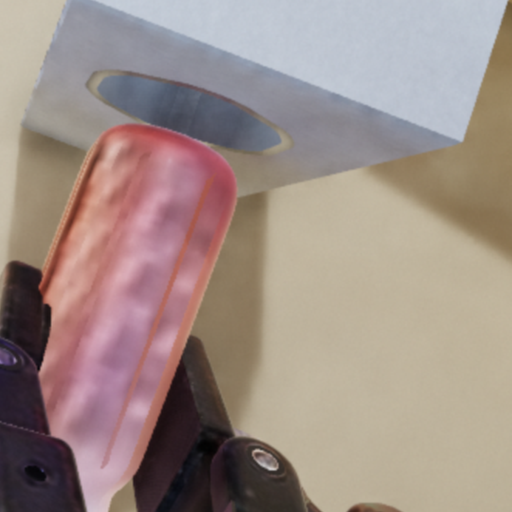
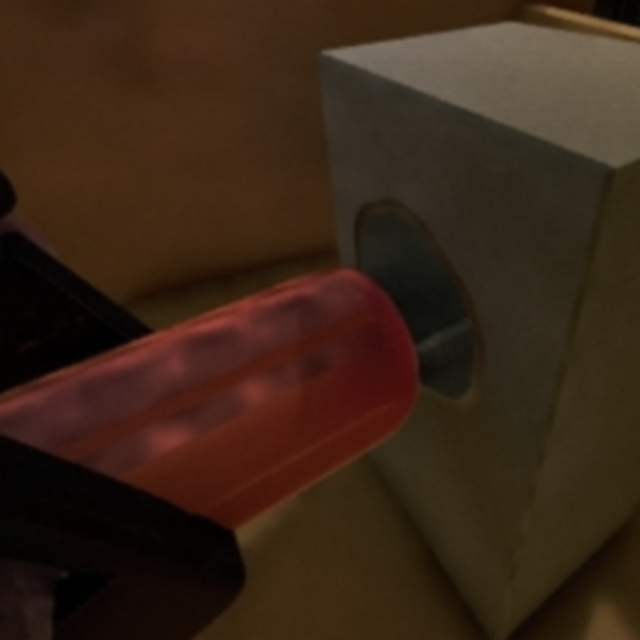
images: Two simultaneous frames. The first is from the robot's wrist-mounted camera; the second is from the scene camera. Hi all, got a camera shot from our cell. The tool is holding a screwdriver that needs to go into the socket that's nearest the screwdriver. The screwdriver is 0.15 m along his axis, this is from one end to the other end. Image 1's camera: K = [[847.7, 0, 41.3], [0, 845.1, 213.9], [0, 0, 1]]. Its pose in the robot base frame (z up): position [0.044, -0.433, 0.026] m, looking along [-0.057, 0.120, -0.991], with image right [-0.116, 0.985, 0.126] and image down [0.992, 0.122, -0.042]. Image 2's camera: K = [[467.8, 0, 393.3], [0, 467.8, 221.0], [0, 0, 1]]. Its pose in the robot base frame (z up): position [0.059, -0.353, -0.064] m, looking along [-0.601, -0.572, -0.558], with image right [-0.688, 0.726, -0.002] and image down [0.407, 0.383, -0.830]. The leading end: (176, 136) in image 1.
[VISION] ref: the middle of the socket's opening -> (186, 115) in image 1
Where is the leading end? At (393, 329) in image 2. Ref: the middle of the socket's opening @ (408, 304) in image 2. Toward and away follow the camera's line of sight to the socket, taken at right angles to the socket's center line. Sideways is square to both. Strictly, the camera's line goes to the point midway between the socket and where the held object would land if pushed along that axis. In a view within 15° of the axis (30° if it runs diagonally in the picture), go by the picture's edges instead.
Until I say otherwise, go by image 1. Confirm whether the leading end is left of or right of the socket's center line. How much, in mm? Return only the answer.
0.4 mm left

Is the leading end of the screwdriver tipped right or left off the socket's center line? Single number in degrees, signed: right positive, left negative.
+1

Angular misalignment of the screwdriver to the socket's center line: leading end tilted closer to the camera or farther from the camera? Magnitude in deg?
1° closer

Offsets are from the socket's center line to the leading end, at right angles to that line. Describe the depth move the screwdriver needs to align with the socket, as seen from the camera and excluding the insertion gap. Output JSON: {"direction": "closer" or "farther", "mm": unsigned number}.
{"direction": "closer", "mm": 3.9}

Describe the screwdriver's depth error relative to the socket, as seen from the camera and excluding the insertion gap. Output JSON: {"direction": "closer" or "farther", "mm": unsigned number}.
{"direction": "farther", "mm": 3.9}

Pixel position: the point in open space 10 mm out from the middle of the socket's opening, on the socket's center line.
(168, 167)

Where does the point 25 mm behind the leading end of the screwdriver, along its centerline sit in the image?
(128, 264)

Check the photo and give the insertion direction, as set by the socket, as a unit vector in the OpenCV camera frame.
[0.34, -0.94, 0.08]

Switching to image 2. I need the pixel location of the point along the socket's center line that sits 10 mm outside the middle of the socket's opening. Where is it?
(357, 328)

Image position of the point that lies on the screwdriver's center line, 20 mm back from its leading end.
(283, 383)

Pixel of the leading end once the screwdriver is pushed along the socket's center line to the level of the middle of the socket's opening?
(409, 321)

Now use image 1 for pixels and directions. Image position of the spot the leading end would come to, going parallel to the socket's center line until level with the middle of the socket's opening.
(182, 119)
